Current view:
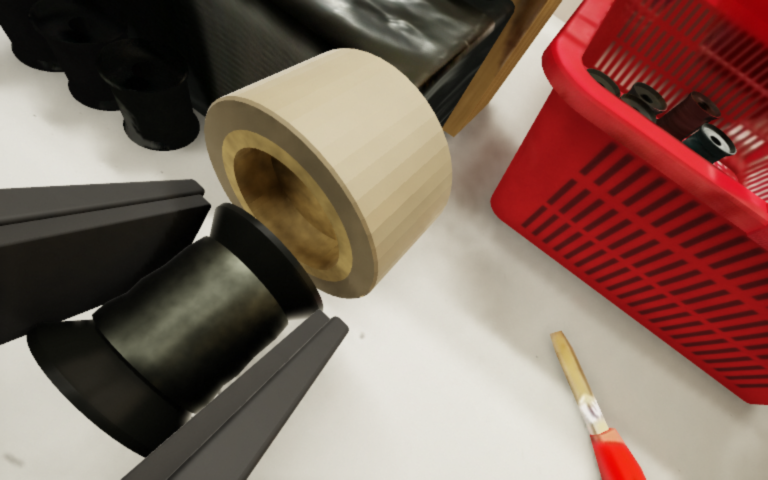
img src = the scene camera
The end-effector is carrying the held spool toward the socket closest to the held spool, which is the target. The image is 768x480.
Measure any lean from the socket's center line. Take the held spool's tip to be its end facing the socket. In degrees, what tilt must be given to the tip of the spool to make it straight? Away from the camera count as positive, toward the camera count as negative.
+3°

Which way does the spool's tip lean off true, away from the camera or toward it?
Toward

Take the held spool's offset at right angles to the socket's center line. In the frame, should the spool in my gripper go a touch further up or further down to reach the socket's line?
up

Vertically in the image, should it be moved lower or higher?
Higher

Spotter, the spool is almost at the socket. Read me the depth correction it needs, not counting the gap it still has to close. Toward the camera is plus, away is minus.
+2.3 mm

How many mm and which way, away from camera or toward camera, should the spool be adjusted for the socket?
2.3 mm toward the camera.

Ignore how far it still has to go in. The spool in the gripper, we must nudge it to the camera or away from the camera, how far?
To the camera, 2.3 mm.
